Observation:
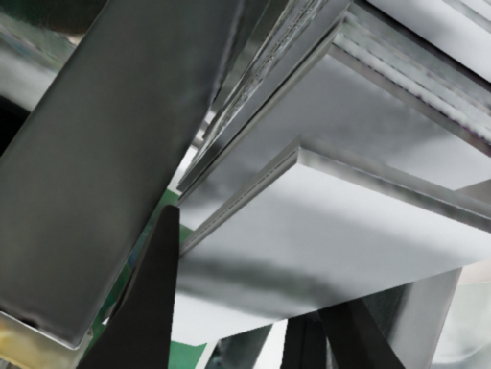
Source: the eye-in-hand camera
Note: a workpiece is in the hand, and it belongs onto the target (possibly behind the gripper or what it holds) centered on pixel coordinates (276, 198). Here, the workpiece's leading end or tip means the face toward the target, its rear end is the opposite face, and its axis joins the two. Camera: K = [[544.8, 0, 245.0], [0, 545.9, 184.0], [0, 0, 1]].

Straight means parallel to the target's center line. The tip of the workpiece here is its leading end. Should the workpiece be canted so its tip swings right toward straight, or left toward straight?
Right
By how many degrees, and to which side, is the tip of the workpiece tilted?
15° to the left
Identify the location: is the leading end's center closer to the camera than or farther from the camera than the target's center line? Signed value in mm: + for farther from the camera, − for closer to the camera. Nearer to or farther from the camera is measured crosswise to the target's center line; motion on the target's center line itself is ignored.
-3
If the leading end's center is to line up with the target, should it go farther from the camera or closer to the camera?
farther
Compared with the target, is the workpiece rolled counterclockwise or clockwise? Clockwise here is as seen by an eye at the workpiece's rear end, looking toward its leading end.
clockwise
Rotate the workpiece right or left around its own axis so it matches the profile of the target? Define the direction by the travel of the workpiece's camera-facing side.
left
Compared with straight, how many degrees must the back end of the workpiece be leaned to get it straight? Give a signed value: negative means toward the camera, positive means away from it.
+6°
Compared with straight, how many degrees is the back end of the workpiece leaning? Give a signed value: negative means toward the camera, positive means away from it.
-6°
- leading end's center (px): (222, 286)
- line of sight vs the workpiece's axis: 75°
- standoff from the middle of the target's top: 28 mm
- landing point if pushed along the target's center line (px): (269, 191)
